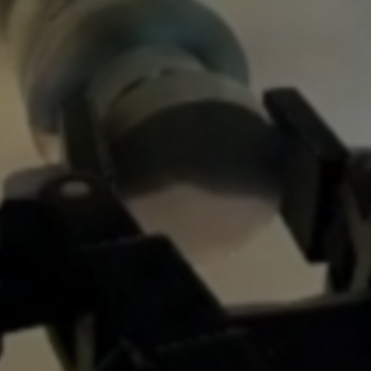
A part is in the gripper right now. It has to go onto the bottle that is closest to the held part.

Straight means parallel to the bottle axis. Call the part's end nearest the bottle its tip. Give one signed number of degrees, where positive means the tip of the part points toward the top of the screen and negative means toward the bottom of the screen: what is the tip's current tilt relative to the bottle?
7

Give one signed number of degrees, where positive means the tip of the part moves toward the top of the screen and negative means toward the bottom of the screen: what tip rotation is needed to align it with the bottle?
-7
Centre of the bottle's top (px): [168, 137]

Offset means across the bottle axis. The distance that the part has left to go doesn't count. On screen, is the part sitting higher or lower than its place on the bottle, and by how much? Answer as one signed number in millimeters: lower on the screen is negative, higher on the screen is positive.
-1 mm

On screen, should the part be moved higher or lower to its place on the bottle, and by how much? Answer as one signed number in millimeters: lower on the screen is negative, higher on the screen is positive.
+1 mm
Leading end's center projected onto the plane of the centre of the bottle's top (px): [173, 143]
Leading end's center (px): [182, 156]
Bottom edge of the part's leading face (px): [174, 232]
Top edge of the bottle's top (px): [172, 68]
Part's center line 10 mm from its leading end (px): [192, 181]

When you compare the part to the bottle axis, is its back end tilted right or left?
Left
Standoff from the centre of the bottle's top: 0.007 m
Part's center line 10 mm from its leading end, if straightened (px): [197, 176]

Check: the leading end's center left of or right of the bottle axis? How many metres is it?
0.001 m right

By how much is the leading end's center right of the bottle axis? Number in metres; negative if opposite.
0.001
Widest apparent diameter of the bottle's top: 145 px
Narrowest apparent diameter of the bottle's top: 125 px
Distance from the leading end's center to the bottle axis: 0.002 m
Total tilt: 8°
